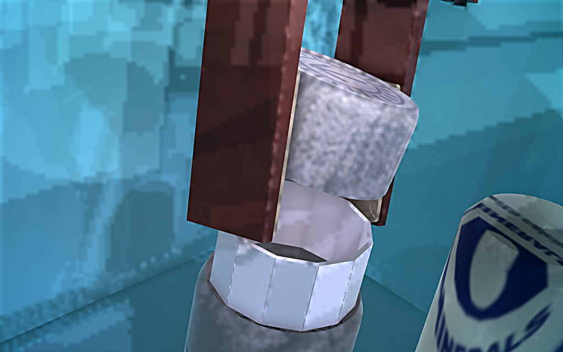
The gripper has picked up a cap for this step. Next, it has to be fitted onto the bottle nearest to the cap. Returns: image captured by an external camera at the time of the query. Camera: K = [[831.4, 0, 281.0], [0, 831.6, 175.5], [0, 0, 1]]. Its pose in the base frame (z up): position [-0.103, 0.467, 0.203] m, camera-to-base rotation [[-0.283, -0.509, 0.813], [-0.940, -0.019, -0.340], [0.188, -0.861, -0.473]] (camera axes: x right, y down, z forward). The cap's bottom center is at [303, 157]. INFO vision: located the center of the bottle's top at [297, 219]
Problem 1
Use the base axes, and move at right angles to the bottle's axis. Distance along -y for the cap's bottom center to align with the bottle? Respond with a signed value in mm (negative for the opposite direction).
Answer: -0.9
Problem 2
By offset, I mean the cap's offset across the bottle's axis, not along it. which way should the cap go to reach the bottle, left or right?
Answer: right
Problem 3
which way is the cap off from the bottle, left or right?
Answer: left
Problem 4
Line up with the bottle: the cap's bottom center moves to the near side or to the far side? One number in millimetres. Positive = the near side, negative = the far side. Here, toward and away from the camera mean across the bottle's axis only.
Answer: 7.1
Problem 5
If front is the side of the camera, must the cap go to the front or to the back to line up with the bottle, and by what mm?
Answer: To the front, 7.1 mm.
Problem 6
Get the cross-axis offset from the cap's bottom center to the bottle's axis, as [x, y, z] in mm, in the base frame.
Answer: [-7.4, 0.9, 0.0]
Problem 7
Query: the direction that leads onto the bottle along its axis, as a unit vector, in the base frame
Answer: [0.00, 0.00, -1.00]
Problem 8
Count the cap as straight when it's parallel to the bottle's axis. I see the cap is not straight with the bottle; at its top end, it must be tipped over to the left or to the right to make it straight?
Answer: It must be tipped to the left.
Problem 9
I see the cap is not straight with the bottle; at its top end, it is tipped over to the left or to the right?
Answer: It is tipped to the right.
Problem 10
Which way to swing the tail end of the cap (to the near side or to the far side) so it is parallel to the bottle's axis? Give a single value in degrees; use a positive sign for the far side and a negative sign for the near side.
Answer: -12
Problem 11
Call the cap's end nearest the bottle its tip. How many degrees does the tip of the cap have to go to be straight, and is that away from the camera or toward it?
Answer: 12°, away from the camera
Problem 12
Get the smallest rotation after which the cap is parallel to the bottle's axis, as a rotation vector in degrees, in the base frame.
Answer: [-13, -7, 0]
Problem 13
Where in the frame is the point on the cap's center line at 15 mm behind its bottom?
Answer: [325, 105]
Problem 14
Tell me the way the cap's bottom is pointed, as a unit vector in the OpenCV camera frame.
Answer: [-0.37, 0.89, 0.28]
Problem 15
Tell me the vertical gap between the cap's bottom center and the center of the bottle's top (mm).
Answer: 14.3
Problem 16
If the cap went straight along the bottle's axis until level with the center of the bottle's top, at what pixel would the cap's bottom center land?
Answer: [292, 204]
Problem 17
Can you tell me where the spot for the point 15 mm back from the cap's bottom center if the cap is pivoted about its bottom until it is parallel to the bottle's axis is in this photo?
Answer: [315, 106]
